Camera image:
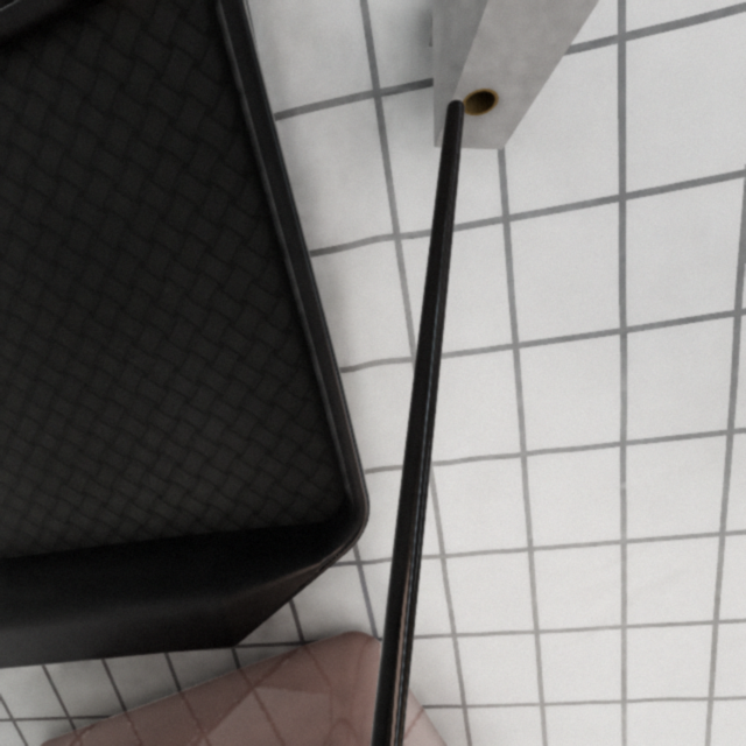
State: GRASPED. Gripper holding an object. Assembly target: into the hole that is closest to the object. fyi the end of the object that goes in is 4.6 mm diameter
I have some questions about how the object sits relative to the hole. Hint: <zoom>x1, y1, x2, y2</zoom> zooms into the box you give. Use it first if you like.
<zoom>290, 0, 540, 250</zoom>
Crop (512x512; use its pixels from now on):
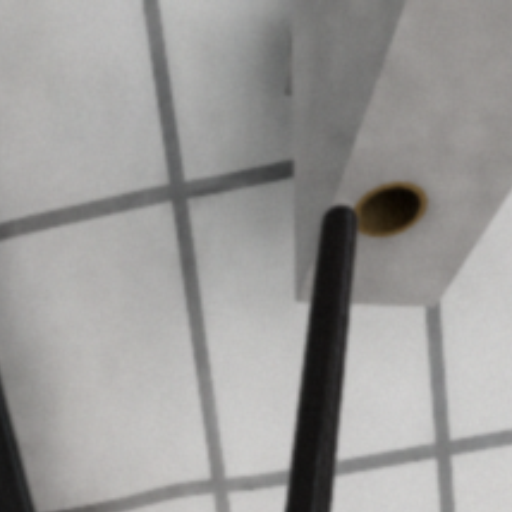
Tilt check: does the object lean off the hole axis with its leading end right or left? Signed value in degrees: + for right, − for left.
6.6
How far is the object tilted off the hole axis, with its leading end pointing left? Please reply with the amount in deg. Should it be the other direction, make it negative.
-6.6
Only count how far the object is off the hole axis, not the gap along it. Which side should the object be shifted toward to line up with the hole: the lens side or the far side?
the far side
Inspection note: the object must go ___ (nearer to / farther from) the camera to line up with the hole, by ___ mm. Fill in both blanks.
Farther from, 8.6 mm
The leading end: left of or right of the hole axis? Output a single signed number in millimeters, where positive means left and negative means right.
5.3
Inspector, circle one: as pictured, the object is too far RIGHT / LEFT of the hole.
Left
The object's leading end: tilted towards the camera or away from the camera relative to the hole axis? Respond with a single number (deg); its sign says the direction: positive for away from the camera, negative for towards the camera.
1.9
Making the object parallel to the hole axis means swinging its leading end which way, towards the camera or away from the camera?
towards
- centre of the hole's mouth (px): (389, 210)
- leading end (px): (340, 214)
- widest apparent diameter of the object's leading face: 39 px
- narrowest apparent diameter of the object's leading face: 29 px
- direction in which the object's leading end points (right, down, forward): [0.11, -0.99, 0.04]
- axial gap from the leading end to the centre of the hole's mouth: 5.8 mm
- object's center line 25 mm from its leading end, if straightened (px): (343, 445)
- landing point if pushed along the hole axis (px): (339, 162)
